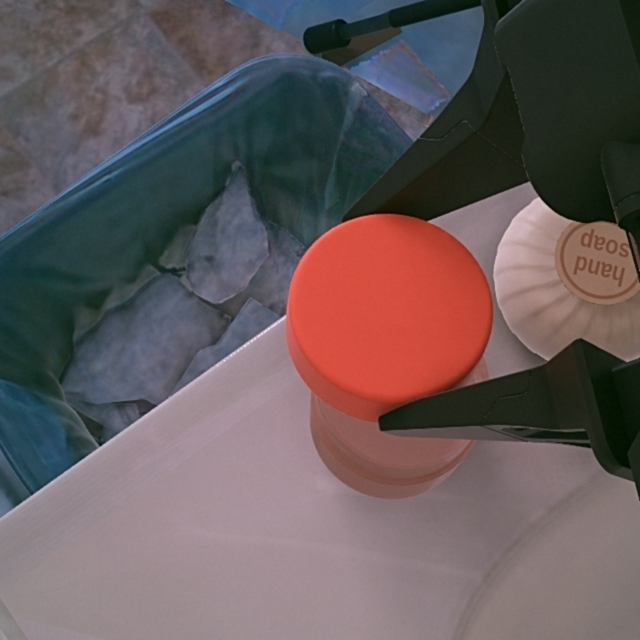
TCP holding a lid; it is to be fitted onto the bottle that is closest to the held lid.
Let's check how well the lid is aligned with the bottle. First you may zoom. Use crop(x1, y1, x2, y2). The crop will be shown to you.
crop(190, 180, 580, 570)
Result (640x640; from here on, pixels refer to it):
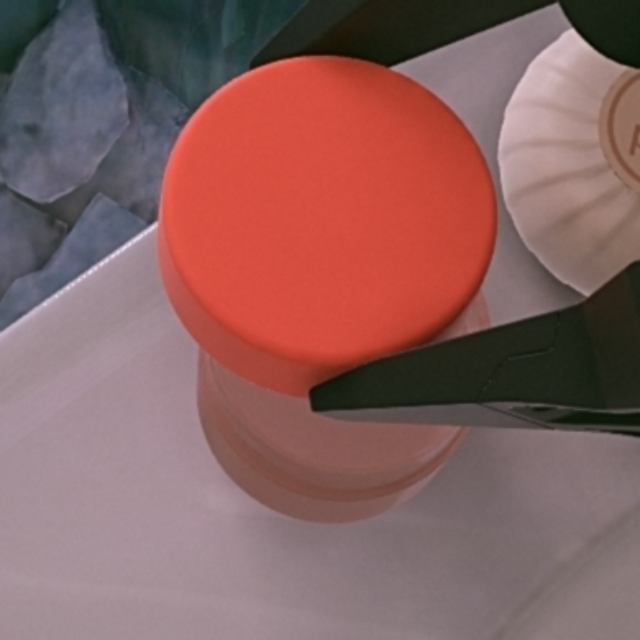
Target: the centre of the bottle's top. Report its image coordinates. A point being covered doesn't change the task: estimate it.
(351, 334)
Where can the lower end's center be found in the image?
(320, 244)
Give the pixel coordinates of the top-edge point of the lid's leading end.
(315, 97)
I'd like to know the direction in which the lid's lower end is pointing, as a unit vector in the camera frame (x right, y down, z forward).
[-0.05, 0.38, 0.92]
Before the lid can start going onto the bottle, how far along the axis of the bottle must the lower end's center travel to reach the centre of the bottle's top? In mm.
Unclear from nearly end-on: about 2 to 38 mm. A side view would settle it.
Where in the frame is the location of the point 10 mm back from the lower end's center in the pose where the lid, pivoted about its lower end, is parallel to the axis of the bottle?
(324, 228)
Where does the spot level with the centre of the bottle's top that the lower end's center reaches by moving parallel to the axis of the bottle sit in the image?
(317, 254)
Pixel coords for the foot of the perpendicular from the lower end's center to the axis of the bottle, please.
(354, 325)
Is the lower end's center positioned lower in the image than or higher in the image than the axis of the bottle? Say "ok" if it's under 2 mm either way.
higher
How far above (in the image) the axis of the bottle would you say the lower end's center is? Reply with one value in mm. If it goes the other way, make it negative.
14.3
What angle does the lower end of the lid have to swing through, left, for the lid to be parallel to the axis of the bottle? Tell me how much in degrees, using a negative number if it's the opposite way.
-2.0
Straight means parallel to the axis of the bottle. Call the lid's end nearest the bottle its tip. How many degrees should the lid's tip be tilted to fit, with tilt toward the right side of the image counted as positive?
2.0°
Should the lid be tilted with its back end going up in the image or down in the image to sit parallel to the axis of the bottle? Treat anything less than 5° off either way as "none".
down
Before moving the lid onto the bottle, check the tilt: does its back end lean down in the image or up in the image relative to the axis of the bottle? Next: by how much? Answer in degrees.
7.1° up
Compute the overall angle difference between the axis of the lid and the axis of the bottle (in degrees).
7.4
